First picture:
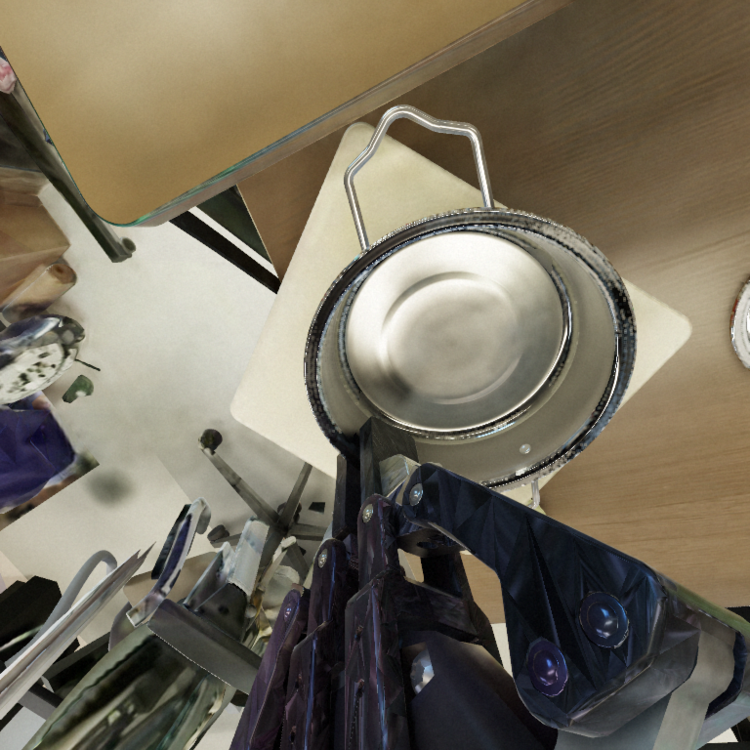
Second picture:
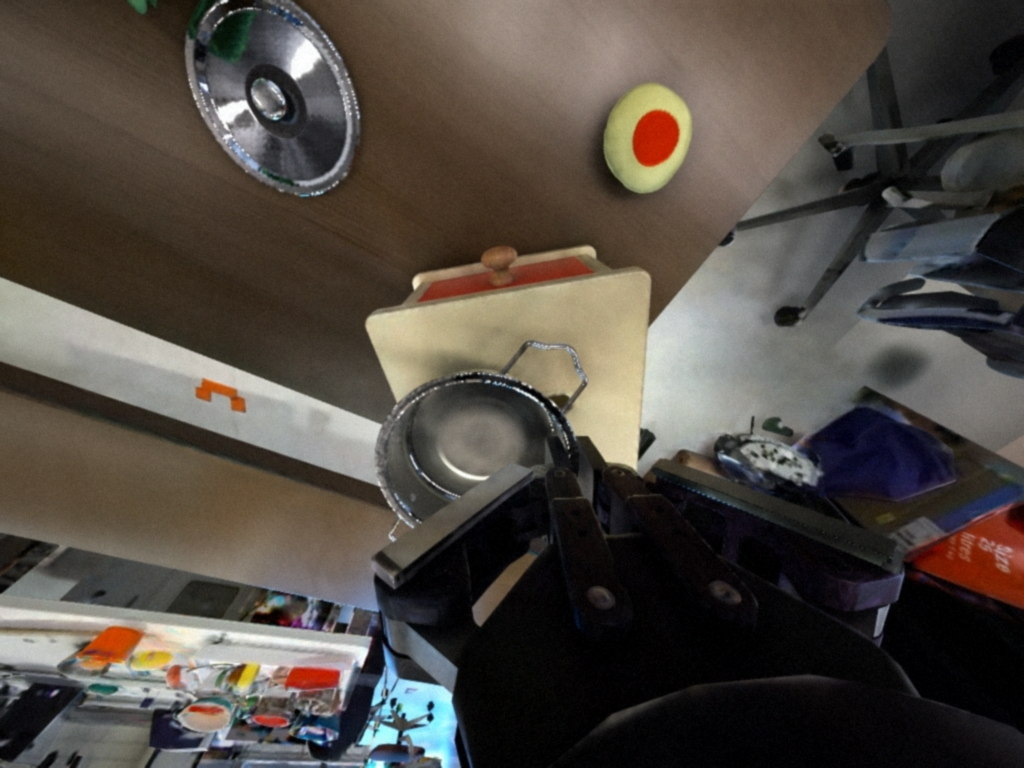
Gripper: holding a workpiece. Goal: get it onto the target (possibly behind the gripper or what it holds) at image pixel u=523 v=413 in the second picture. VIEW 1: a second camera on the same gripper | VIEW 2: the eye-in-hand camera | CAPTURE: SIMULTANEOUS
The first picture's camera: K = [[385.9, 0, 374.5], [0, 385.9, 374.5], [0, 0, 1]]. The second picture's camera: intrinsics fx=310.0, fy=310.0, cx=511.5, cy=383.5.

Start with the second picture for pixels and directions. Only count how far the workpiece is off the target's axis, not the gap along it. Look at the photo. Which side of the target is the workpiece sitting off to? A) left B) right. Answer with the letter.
A

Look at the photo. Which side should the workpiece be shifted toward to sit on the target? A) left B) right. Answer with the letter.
B

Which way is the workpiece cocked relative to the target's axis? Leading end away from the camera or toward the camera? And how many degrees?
12.4 degrees away

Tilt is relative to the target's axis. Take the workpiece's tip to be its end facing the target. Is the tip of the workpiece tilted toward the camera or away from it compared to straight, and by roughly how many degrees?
Away from the camera, 12.4°

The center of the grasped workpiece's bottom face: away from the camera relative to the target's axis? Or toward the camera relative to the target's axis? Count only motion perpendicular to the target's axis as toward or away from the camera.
Away
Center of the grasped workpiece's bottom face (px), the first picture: (451, 343)
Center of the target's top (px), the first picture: (422, 378)
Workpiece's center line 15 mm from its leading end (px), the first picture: (457, 361)
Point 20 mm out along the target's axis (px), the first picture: (417, 397)
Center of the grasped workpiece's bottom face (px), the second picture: (482, 439)
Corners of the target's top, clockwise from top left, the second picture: (358, 318), (654, 269), (637, 479), (439, 505)
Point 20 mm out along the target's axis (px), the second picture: (525, 434)
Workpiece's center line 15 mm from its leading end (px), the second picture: (480, 453)
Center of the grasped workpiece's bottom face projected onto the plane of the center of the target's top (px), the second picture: (483, 420)
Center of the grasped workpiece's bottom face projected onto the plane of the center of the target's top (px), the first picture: (452, 330)
